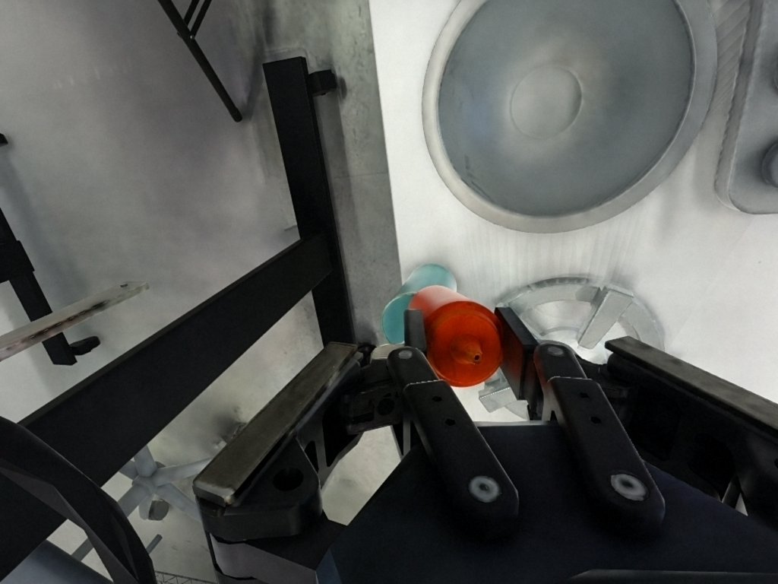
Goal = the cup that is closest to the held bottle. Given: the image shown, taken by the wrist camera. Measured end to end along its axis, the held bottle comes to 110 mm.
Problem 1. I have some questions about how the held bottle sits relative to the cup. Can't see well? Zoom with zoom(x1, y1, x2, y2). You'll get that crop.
zoom(230, 180, 600, 550)
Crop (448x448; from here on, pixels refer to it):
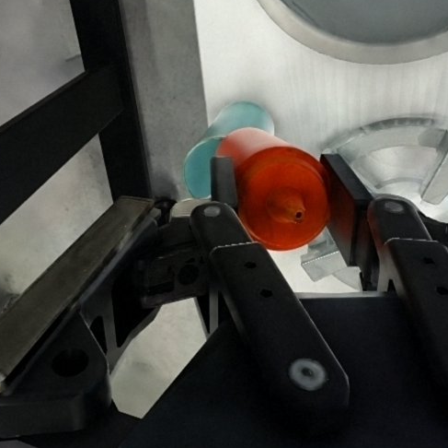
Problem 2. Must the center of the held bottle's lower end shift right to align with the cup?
No
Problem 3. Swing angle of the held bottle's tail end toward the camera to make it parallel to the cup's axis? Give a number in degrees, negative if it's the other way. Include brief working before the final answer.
Leading end at [248, 161]
50 mm back along its center line: [264, 180]
If it were straight, that would be at [229, 217]
The difference has a component of 40.8 px toward the camera
At about 2.09 px/mm, that's 40.8 / 2.09 = 19.5 mm
Its tail end leans asin(19.5 / 50) = 23° that way, so its leading end points away from the camera
Answer: -23
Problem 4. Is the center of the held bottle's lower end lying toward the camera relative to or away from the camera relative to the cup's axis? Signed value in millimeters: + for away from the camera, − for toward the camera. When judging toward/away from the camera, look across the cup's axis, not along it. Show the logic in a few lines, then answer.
Leading end at [248, 161], cup at [224, 177]
Gap along the axis ≈ 8.5 mm
Pushed straight in, it lands at [251, 153]
Its miss has a component of 31.9 px toward the camera
Scale that way ≈ 1.65 px/mm
Offset = 31.9 / 1.65 = 19.3 mm
Answer: -19.3
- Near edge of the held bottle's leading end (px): [258, 128]
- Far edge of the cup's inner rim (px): [212, 210]
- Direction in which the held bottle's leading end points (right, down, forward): [-0.01, -0.10, 1.00]
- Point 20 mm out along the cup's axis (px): [216, 197]
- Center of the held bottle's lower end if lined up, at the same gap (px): [221, 185]
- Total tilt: 25 degrees
